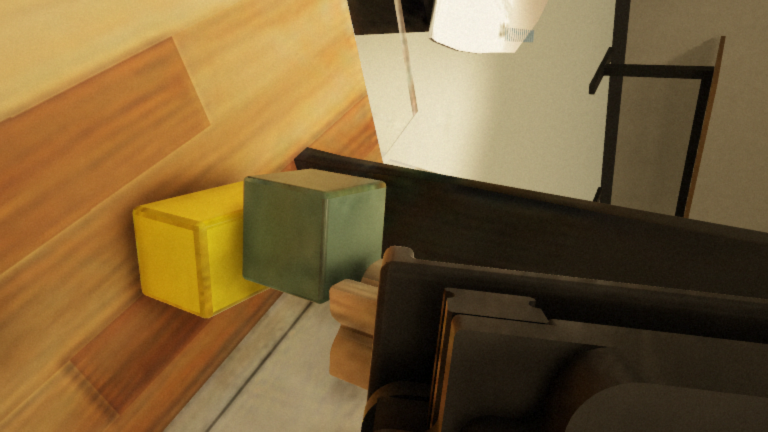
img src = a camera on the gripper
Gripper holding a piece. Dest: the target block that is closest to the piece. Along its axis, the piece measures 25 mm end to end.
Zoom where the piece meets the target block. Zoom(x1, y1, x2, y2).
zoom(120, 82, 470, 432)
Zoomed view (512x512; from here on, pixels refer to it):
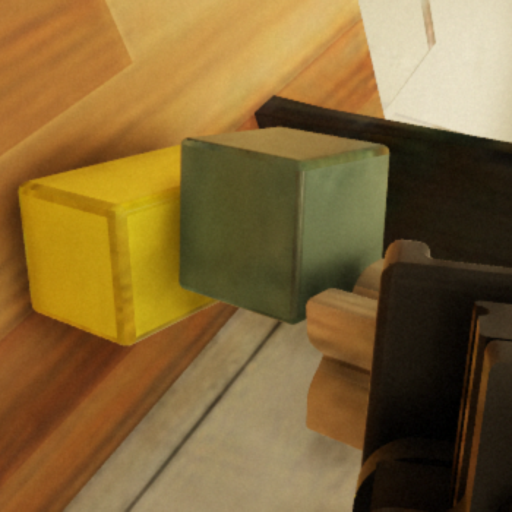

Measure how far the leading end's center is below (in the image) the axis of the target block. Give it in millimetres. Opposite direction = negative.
19.3

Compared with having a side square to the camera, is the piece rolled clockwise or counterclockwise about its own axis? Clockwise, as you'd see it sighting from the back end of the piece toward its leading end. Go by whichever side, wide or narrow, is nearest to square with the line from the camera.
Counterclockwise

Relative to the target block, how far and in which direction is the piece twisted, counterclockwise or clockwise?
It's twisted 4.8° counterclockwise.

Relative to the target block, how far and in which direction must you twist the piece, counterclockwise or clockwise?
Twist it 4.8° clockwise.

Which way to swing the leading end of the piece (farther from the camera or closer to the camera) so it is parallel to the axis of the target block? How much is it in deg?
Farther, 0.1°

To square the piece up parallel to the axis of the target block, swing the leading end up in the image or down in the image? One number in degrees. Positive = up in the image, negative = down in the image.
-0.2

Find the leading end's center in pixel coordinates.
x=345, y=339

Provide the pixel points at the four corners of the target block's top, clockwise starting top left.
x=302, y=162, x=392, y=145, x=382, y=285, x=294, y=328

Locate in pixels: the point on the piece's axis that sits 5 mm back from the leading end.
x=368, y=346

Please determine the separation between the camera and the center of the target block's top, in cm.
14.2 cm

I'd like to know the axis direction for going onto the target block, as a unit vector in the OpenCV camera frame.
[-0.85, -0.17, 0.49]

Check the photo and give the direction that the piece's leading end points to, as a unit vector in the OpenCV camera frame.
[-0.85, -0.18, 0.49]

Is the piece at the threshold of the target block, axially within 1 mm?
No

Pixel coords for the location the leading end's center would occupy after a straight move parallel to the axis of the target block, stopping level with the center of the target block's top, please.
x=326, y=332
